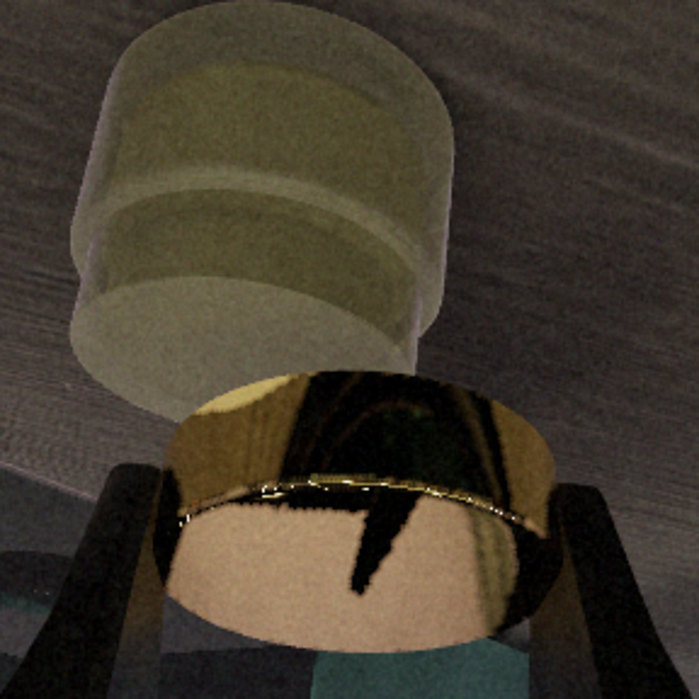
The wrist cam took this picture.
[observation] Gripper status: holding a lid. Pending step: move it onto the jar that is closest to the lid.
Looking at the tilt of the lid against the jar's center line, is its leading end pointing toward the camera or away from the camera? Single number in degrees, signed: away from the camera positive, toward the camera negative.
9
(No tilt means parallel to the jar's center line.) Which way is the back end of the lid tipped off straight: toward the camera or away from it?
The back end is tipped toward the camera.
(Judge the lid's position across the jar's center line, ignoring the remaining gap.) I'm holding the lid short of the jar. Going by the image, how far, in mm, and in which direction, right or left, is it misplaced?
18.3 mm, right
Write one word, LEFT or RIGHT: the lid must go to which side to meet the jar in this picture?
LEFT
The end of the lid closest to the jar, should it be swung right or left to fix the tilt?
It should be swung right.
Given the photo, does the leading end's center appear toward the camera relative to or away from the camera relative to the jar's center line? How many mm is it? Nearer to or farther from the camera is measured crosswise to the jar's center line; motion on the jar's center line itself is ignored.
Away, 7.6 mm
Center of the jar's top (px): (242, 372)
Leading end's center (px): (358, 482)
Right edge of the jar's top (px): (413, 395)
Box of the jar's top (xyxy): [68, 280, 414, 439]
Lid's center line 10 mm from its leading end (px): (356, 546)
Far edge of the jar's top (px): (243, 437)
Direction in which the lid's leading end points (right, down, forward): [0.04, -0.85, 0.53]
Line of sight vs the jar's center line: 64°
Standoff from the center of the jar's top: 11.2 mm
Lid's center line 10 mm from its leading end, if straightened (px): (351, 549)
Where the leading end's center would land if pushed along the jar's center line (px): (366, 411)
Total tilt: 10°
